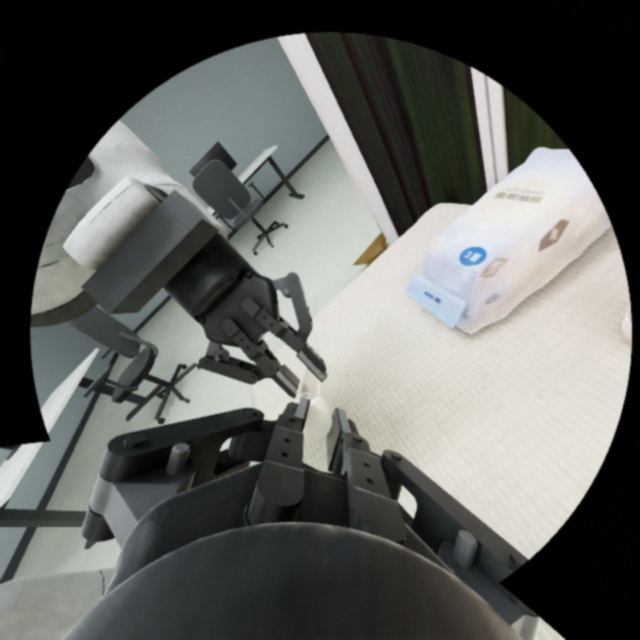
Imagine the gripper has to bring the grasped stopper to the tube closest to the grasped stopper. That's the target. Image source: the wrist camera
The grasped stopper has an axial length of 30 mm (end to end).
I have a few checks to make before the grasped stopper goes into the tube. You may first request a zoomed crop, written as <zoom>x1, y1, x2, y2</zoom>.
<zoom>260, 370, 360, 470</zoom>
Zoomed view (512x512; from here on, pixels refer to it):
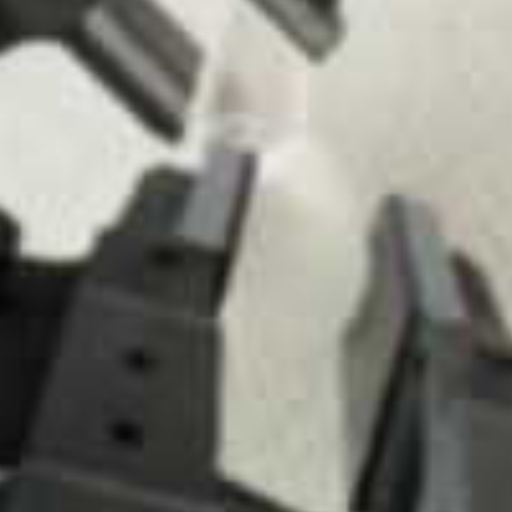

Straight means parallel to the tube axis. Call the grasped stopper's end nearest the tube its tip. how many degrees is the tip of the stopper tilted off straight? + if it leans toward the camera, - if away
-7°
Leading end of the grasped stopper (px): (299, 192)
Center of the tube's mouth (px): (238, 181)
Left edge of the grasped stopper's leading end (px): (245, 187)
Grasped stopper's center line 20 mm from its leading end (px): (296, 241)
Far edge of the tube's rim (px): (233, 237)
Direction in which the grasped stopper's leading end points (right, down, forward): [0.01, 0.05, 1.00]
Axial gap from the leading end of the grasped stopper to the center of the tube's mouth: 2.3 mm
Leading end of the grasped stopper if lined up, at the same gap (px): (237, 188)
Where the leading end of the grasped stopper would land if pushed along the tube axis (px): (299, 185)
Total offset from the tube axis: 9.3 mm
